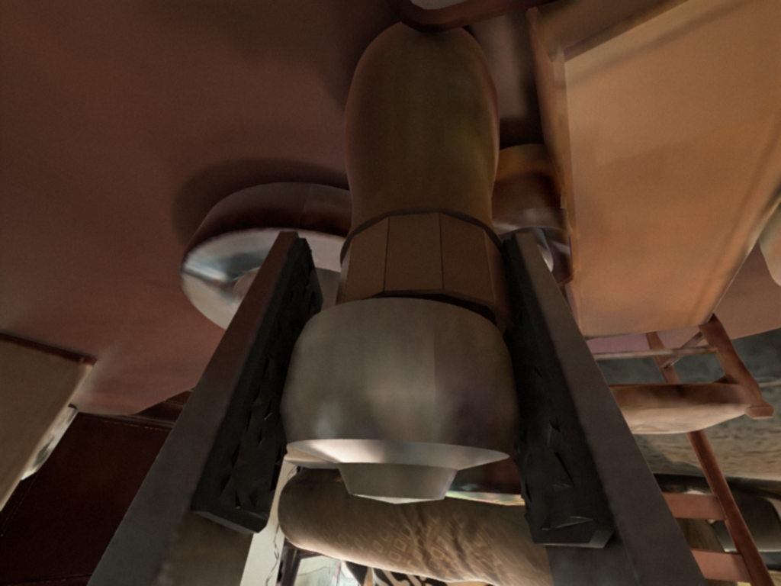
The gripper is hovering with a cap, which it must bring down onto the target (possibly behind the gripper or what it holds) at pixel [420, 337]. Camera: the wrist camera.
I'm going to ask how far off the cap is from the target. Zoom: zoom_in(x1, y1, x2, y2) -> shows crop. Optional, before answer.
zoom_in(220, 206, 600, 586)
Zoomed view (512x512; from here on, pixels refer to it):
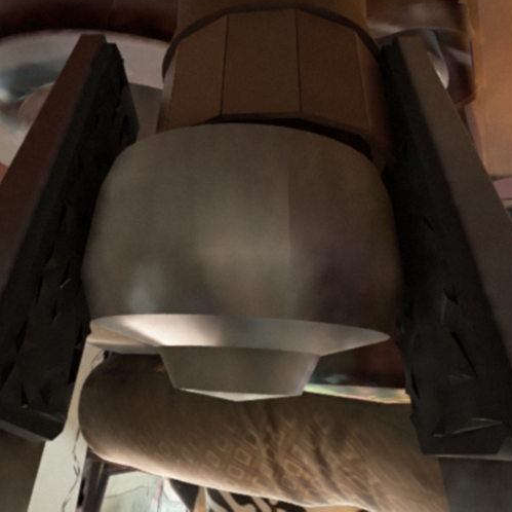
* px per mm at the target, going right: 6.5
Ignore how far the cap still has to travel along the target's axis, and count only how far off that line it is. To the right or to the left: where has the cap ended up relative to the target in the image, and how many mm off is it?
To the left, 4 mm
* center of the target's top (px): [269, 176]
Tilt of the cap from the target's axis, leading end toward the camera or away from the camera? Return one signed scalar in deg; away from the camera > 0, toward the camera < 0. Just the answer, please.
-1
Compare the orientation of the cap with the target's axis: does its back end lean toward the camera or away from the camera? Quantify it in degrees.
away, 1°
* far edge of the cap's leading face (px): [245, 229]
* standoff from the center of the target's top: 2 mm
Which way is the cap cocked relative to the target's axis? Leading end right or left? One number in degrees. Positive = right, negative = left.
0
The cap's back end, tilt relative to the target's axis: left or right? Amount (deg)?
0°
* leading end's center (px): [243, 190]
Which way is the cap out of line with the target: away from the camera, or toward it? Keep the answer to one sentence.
It is out of line away from the camera.
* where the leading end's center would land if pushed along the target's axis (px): [243, 180]
